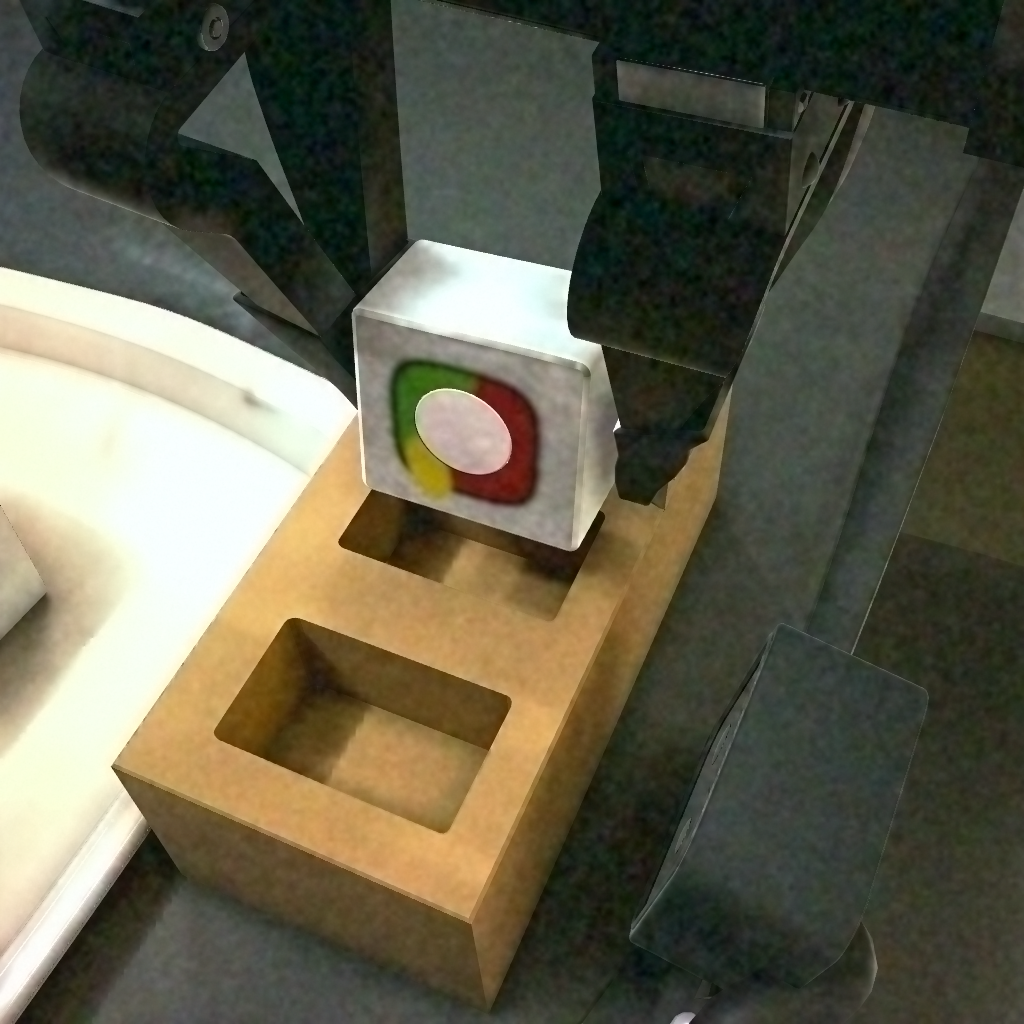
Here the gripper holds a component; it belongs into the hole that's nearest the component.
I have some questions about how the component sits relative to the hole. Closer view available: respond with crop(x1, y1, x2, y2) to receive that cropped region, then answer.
crop(270, 170, 820, 720)
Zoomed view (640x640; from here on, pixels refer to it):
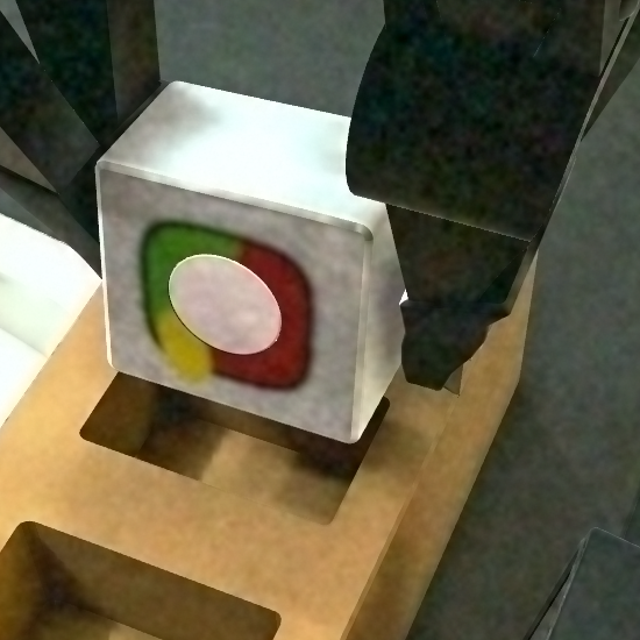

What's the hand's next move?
Tilt the component's tail end 4 degrees to the left and 8 degrees toward the viewer, pivoting on its leading end. Move the component 4.3 mm to the left. Then slide it straight in.

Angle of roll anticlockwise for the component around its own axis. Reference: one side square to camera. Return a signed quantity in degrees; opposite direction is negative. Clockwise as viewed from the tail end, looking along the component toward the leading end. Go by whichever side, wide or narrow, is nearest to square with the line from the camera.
-23

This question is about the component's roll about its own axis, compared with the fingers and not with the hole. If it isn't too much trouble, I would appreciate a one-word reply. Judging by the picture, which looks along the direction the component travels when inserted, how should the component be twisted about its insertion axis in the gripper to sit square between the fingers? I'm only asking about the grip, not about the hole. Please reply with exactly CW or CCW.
CW

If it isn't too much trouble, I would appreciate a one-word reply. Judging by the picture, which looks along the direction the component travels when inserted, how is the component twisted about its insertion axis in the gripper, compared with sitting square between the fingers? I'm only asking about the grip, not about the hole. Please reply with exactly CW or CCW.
CCW

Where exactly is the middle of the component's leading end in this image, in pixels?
(259, 362)

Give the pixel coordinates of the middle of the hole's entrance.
(234, 418)

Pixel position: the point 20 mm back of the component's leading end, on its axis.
(260, 249)

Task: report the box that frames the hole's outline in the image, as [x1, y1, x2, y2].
[75, 321, 393, 527]

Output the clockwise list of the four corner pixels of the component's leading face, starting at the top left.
(172, 284), (409, 353), (356, 450), (105, 371)

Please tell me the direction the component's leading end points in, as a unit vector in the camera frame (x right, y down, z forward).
[-0.02, 0.72, 0.69]

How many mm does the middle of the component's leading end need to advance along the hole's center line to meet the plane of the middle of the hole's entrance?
11.4 mm

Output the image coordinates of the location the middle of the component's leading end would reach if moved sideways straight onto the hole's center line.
(229, 369)

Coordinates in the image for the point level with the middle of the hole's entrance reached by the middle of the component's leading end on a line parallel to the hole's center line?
(263, 411)

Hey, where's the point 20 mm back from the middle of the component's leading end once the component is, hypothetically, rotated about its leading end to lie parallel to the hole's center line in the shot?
(251, 265)
